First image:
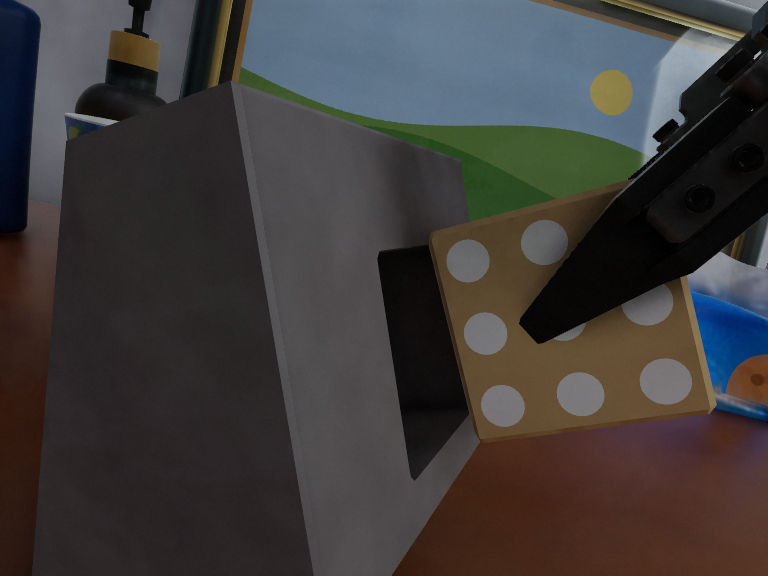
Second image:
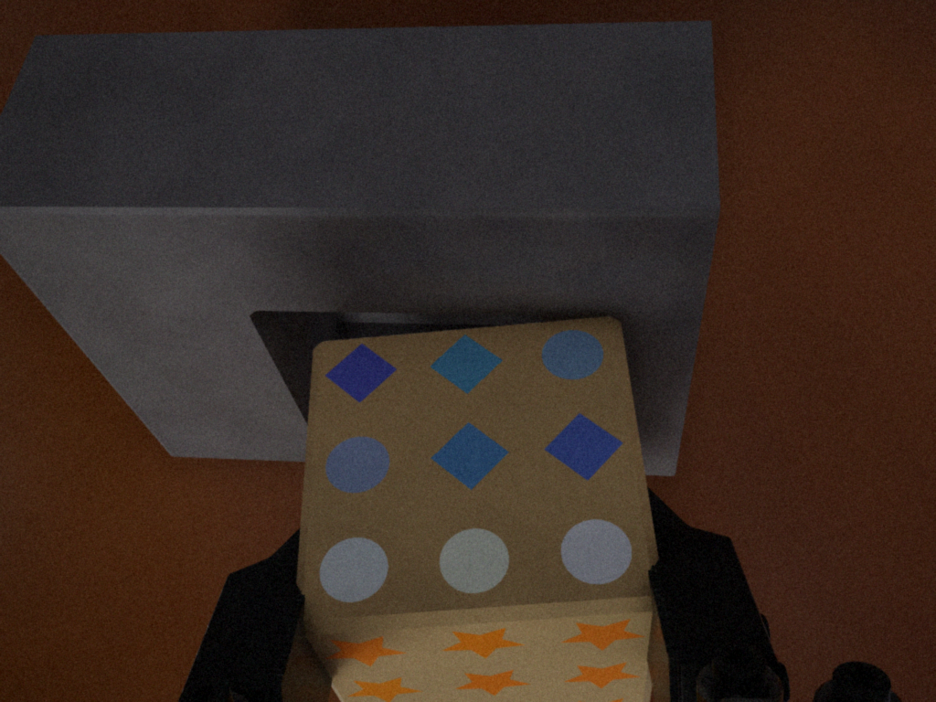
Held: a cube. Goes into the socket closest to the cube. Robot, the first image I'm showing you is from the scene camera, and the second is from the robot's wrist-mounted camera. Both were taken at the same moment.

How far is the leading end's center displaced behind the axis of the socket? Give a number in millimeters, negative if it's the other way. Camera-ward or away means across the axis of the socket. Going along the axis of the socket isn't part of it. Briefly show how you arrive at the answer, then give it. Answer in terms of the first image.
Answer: The first image: leading end at (465, 323), socket at (434, 343)
The second image: leading end at (478, 406), socket at (415, 386)
Let g be the gap along the axis, d the offset away from the first image's camera, and s the offset downward in the first image
s ≈ -5.0 mm
In the first image it looks 9.6 mm out along the axis: 0.93 g + 0.36 d + 0.01 s = 9.6
In the second image it looks 12.4 mm across the axis (right is positive): 1.0 d + 0.04 s = 12.4
Solving: g = 5.5 mm, d = 12.6 mm
So: 12.6
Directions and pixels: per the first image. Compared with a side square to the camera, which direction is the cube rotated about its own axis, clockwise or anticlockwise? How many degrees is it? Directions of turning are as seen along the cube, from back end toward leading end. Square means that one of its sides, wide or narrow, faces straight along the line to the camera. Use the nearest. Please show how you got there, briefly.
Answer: Across its leading end, its midline runs from (444, 234) to (486, 411)
Square to the camera, that would run from (446, 235) to (485, 414)
So it's rolled about 7° anticlockwise
So: Anticlockwise, 7°
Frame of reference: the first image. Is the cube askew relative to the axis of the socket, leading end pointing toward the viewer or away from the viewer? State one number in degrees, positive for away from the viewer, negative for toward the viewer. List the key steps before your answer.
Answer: Leading end at (465, 323)
10 mm back along its center line: (500, 316)
If it were straight, that would be at (499, 320)
The difference has a component of 1.0 px away from the viewer
At about 0.86 px/mm, that's 1.0 / 0.86 = 1.2 mm
Its back end leans asin(1.2 / 10) = 7° that way, so its leading end points toward the viewer
So: -7
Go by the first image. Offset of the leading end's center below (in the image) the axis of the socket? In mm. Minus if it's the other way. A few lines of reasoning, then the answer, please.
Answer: Leading end at (465, 323), socket at (434, 343)
Gap along the axis ≈ 5.5 mm
Pushed straight in, it lands at (447, 324)
Its miss has a component of 17.7 px toward the top of the picture
Scale that way ≈ 3.55 px/mm
Offset = 17.7 / 3.55 = 5.0 mm
So: -5.0
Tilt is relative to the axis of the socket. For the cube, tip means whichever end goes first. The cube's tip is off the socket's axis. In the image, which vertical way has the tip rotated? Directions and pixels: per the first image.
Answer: Down
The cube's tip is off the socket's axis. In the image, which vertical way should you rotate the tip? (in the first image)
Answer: Up
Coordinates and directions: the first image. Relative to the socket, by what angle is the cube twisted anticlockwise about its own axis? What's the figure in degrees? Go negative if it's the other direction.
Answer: 0
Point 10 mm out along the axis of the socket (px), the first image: (469, 341)
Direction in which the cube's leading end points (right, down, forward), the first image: [-0.92, 0.22, 0.31]
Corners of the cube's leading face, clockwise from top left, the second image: (312, 335), (619, 308), (613, 465), (366, 484)
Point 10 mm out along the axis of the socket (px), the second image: (409, 432)
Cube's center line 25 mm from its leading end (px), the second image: (483, 524)
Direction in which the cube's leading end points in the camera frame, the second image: [-0.03, -0.80, 0.60]
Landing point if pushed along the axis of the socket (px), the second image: (480, 382)
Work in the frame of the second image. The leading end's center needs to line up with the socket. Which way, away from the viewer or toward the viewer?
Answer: Away
